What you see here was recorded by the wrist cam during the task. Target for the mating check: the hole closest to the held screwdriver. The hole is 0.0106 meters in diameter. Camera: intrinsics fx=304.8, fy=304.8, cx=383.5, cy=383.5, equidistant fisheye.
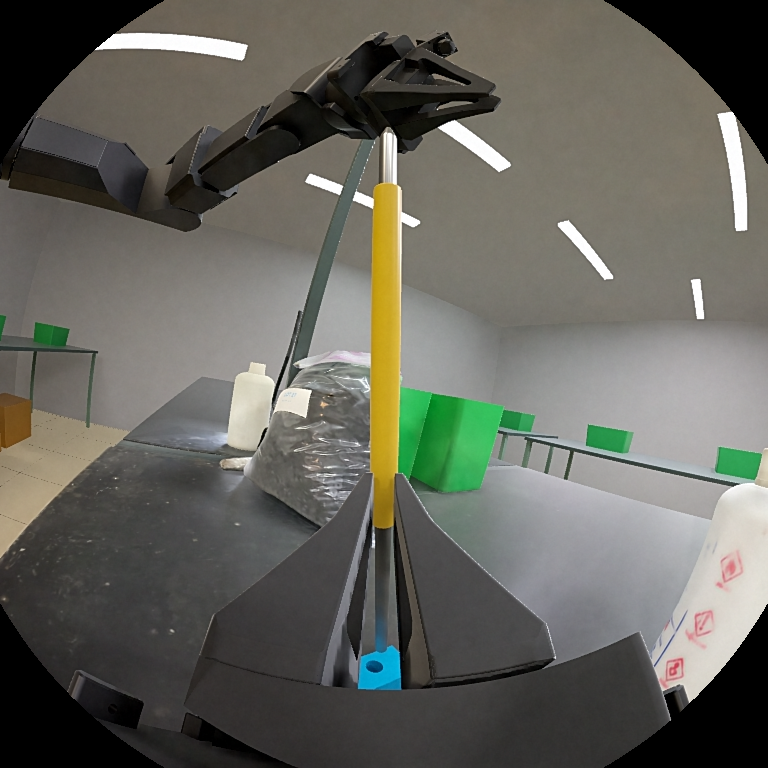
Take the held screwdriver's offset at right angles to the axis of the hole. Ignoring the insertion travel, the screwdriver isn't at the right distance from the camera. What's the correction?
Move it farther from the camera.
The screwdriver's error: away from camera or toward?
Toward the camera.
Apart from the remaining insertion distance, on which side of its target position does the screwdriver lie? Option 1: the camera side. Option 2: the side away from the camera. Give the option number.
1
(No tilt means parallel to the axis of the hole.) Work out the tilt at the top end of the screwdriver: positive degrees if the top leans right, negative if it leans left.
-8°
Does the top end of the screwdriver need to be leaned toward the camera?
No
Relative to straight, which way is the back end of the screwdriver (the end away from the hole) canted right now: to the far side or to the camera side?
Camera side
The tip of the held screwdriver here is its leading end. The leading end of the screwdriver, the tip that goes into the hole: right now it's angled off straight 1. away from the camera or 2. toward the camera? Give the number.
1
